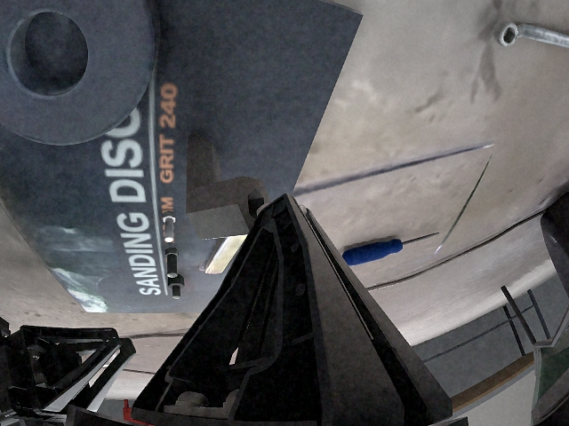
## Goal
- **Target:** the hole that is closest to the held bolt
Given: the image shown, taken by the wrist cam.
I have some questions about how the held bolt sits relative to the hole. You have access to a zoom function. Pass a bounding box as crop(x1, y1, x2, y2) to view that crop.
crop(220, 160, 330, 270)
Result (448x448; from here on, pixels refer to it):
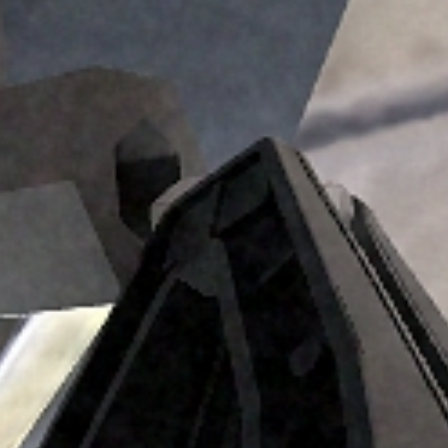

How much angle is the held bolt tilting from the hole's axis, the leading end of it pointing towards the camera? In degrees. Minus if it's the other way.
-15

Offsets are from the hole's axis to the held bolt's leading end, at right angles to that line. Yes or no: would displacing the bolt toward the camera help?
No

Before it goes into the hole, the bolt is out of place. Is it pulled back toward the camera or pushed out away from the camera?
Pulled back

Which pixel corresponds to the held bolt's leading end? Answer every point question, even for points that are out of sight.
(180, 231)

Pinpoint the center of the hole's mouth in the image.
(150, 184)

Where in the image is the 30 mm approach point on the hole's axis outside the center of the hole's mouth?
(438, 135)

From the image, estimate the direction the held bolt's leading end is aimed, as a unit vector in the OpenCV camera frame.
[-0.74, 0.10, 0.67]

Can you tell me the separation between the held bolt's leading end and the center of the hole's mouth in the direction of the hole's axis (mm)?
3.9

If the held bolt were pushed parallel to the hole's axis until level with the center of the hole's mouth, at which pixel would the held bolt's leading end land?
(146, 236)

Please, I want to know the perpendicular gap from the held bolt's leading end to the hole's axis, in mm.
5.4
